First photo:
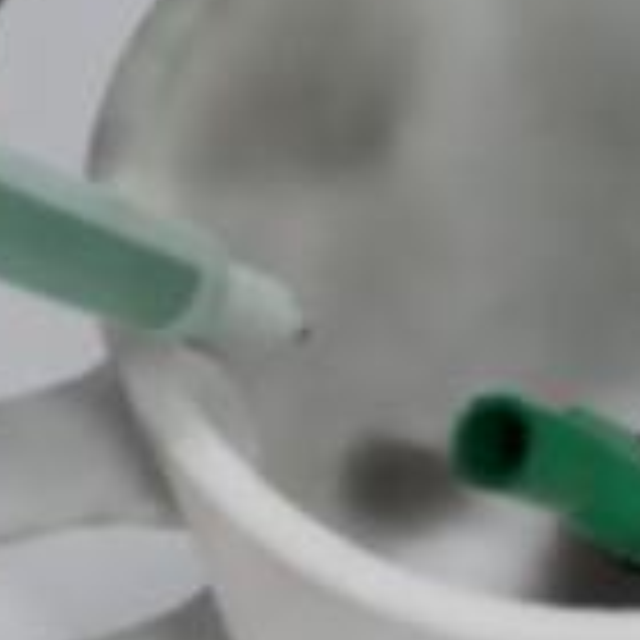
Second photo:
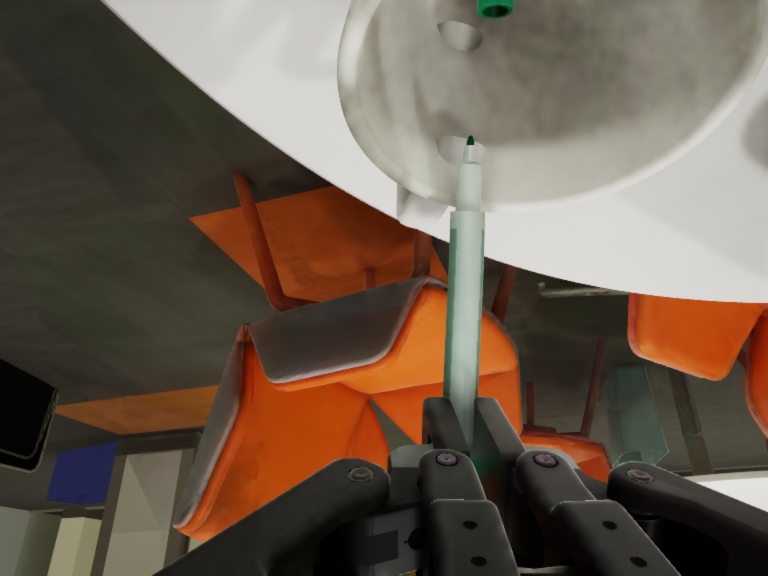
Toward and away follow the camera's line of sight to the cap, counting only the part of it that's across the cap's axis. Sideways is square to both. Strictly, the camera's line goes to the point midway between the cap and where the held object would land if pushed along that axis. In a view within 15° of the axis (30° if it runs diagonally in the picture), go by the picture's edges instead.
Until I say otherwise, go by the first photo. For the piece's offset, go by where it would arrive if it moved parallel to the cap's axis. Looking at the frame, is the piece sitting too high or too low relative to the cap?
Too high
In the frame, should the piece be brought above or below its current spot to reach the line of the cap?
Below
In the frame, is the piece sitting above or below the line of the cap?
Above
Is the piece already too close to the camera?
No
